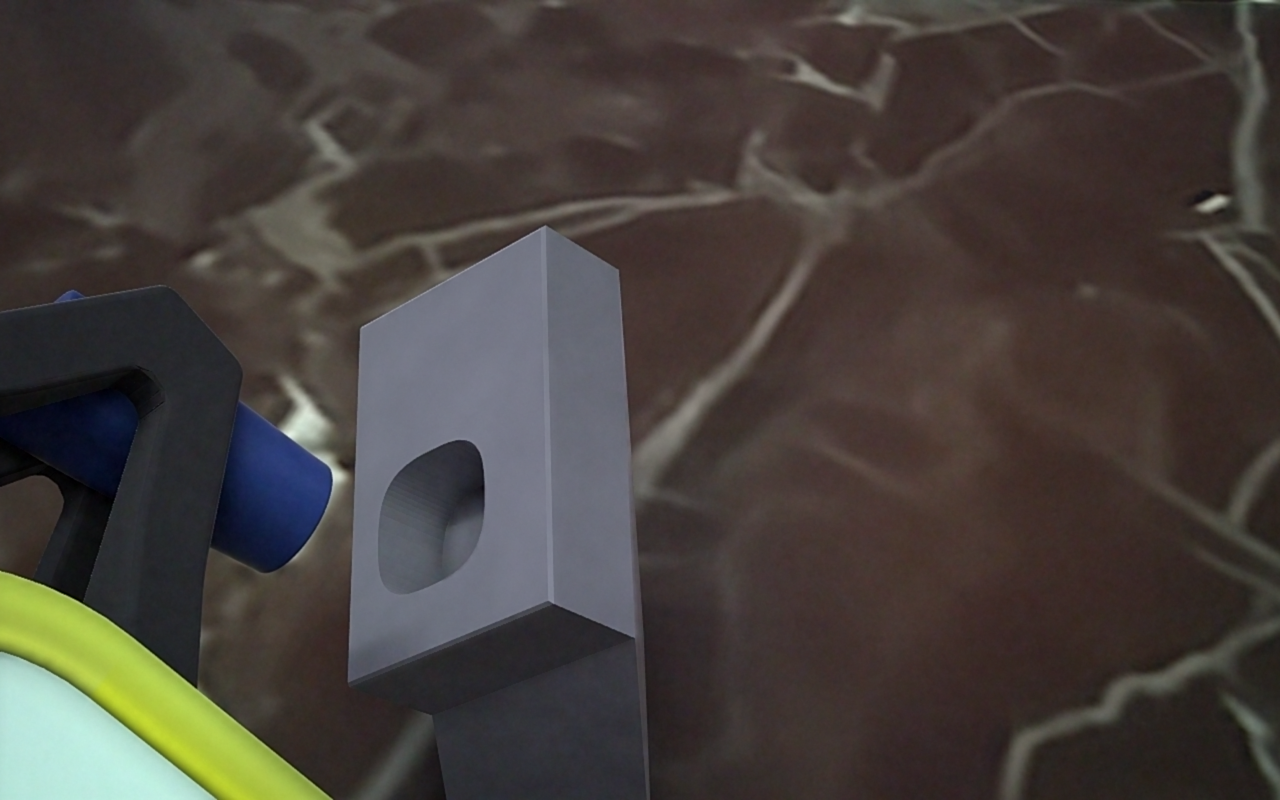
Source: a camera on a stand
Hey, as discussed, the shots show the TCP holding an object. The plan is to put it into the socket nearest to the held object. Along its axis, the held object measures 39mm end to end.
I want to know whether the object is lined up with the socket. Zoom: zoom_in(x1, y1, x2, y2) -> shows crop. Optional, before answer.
zoom_in(0, 60, 740, 800)
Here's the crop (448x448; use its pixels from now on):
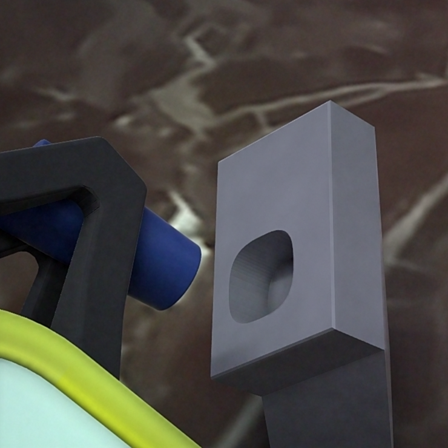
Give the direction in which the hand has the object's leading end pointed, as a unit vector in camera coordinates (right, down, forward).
[0.71, 0.51, 0.48]
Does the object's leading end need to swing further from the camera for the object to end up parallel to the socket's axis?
yes
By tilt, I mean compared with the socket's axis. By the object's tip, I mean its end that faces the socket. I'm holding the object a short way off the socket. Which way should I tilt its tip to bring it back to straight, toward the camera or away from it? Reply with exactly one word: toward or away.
away
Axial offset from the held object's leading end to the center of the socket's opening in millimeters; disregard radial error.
29.0 mm
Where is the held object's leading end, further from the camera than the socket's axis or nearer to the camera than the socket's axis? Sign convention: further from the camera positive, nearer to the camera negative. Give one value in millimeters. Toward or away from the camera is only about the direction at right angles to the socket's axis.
-11.8
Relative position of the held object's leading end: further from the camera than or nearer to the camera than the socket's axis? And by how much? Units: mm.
nearer, 11.8 mm
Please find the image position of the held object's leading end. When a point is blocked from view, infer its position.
[178, 277]
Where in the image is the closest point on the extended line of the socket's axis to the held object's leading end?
[163, 233]
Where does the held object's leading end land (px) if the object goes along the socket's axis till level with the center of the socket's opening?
[277, 318]
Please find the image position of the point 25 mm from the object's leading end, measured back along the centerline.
[77, 217]
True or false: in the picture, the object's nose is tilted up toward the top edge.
False
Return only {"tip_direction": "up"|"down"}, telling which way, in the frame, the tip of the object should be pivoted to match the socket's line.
{"tip_direction": "up"}
